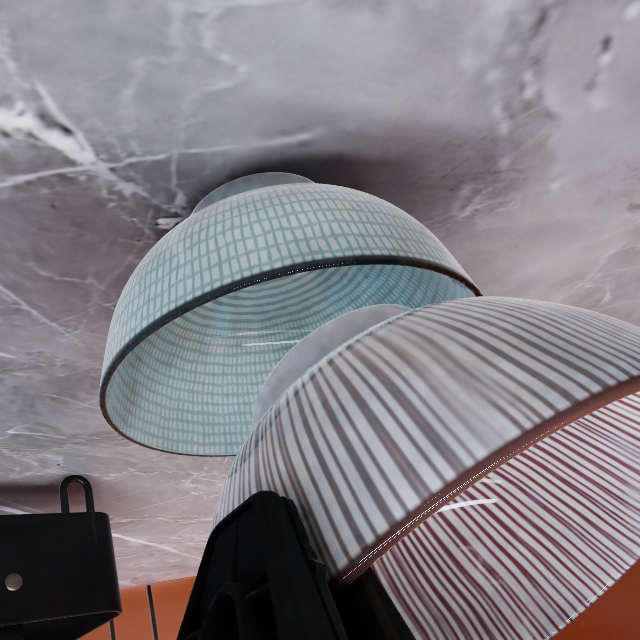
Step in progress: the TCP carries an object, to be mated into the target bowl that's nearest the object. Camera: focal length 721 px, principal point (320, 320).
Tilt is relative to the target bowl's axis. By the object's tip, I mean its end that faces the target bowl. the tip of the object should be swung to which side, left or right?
right

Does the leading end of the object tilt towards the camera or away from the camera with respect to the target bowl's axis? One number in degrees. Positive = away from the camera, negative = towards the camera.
12

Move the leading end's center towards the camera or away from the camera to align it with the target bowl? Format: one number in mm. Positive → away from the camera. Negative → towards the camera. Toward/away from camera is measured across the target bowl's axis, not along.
31.6

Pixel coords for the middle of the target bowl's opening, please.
(300, 376)

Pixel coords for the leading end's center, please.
(344, 383)

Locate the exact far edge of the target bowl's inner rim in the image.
(321, 436)

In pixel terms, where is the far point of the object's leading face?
(362, 433)

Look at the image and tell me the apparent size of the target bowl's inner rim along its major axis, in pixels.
386

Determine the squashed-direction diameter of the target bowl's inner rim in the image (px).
164

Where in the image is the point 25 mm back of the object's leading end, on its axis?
(402, 461)

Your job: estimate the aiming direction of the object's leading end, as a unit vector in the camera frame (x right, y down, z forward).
[-0.48, -0.62, 0.62]

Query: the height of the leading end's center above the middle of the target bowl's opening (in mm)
19.3

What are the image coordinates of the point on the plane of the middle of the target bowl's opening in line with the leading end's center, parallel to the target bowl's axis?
(324, 316)
